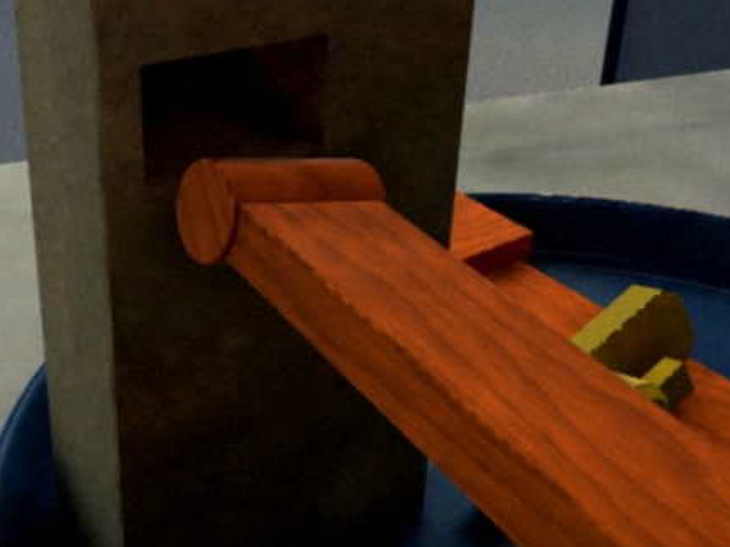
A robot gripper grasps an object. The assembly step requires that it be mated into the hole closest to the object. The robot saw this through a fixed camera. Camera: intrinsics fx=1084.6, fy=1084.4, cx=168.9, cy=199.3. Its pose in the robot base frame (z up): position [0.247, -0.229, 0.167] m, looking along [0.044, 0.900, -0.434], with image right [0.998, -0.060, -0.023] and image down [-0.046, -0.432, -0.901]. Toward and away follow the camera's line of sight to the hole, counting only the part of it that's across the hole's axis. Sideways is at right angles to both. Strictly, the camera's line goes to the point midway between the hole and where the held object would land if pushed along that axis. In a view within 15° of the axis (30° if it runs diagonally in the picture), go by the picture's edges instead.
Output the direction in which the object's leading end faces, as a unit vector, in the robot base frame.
[-0.41, 0.91, 0.08]
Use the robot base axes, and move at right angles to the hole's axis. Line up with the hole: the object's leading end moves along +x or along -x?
+x
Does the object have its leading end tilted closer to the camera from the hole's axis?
yes
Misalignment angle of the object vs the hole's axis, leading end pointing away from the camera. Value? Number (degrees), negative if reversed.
-5
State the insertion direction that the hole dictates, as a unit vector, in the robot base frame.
[-0.37, 0.93, 0.00]
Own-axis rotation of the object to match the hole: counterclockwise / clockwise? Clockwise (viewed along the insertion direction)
counterclockwise
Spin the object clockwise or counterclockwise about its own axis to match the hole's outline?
counterclockwise
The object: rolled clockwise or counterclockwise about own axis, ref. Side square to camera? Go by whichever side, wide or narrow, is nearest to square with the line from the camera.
counterclockwise
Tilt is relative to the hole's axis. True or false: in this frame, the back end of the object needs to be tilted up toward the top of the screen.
True
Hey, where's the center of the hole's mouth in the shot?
[237, 110]
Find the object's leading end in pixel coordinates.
[256, 187]
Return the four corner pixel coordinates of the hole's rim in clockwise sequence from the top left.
[140, 65], [328, 33], [323, 150], [144, 189]
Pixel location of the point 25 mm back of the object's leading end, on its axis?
[360, 275]
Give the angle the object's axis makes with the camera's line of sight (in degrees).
43
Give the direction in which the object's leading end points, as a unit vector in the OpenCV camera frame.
[-0.46, -0.45, 0.76]
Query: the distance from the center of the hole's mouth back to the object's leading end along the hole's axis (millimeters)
13.5
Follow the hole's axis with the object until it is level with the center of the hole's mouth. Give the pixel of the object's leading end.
[212, 154]
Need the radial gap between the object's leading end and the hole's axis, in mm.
7.6
